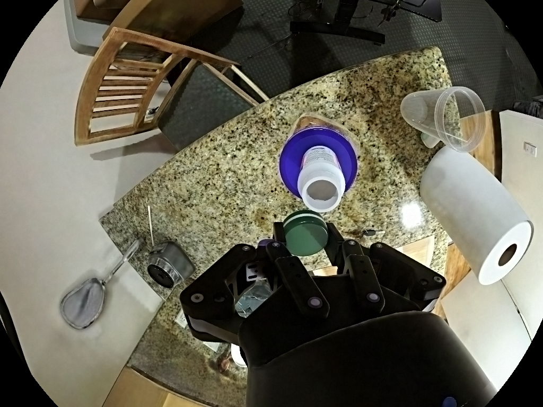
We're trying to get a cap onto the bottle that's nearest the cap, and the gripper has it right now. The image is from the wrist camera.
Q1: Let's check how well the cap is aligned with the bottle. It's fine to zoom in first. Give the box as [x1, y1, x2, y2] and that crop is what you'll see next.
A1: [240, 160, 370, 290]
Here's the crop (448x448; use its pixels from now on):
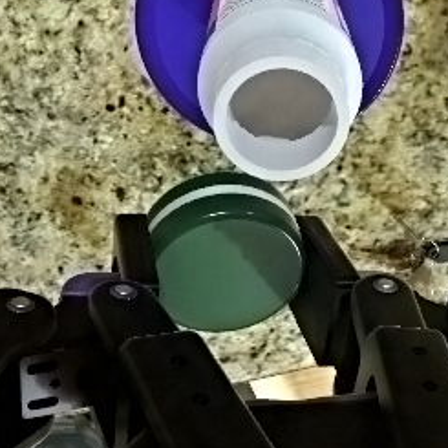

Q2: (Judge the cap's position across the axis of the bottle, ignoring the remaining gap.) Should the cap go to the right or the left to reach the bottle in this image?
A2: The right

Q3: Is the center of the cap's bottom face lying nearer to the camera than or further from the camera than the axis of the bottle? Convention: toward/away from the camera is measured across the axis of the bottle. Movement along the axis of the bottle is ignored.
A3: Further

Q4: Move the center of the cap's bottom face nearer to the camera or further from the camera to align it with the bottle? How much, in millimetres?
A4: 16.0 mm nearer
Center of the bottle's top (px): (281, 121)
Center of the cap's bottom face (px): (218, 237)
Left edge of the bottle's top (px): (212, 119)
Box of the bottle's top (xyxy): [212, 55, 350, 181]
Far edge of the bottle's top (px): (278, 181)
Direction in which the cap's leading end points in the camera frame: [0.00, -0.53, 0.85]
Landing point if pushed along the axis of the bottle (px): (225, 170)
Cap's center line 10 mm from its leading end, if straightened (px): (215, 261)
